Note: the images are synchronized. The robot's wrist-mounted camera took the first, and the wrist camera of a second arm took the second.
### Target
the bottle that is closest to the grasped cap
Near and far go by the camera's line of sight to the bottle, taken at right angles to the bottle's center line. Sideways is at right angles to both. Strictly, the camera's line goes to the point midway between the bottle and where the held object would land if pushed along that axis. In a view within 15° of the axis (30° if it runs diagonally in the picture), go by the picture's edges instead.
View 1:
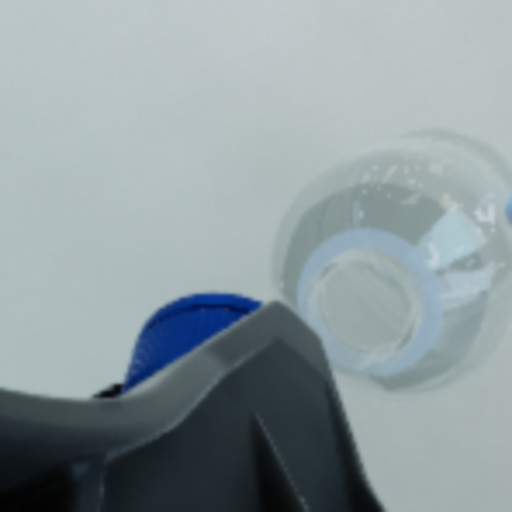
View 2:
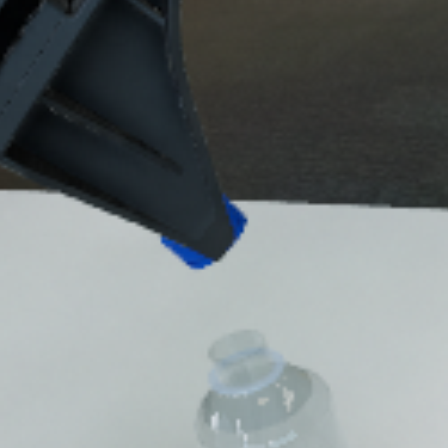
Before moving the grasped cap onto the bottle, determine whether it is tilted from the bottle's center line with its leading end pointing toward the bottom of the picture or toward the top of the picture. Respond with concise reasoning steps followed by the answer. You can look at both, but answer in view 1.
Leading end at [224, 364]
10 mm back along its center line: [215, 410]
If it were straight, that would be at [201, 385]
The difference has a component of 26.3 px toward the bottom of the picture
At about 6.39 px/mm, that's 26.3 / 6.39 = 4.1 mm
Its rear end leans asin(4.1 / 10) = 24° that way, so its leading end points toward the top of the picture
Answer: up
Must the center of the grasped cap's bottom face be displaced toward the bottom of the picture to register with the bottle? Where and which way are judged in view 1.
yes
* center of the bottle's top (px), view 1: [355, 318]
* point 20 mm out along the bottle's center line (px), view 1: [332, 347]
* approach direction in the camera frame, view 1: [0.32, -0.02, 0.95]
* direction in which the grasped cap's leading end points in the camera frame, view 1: [0.11, -0.43, 0.90]
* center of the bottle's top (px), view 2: [236, 346]
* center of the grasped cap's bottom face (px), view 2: [218, 241]
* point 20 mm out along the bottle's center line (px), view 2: [219, 306]
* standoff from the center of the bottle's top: 42.3 mm
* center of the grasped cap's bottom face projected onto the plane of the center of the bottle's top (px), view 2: [253, 328]
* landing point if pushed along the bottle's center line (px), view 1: [295, 299]
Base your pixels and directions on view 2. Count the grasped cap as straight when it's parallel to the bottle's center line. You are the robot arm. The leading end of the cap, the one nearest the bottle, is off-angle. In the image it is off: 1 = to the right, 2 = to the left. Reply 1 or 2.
1
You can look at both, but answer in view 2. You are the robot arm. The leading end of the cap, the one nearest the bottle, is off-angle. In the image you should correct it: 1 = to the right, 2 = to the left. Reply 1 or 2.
2
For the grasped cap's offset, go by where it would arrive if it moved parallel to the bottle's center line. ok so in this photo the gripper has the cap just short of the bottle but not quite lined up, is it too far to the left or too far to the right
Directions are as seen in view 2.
too far to the right
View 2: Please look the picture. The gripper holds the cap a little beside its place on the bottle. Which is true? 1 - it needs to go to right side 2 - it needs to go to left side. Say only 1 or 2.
2
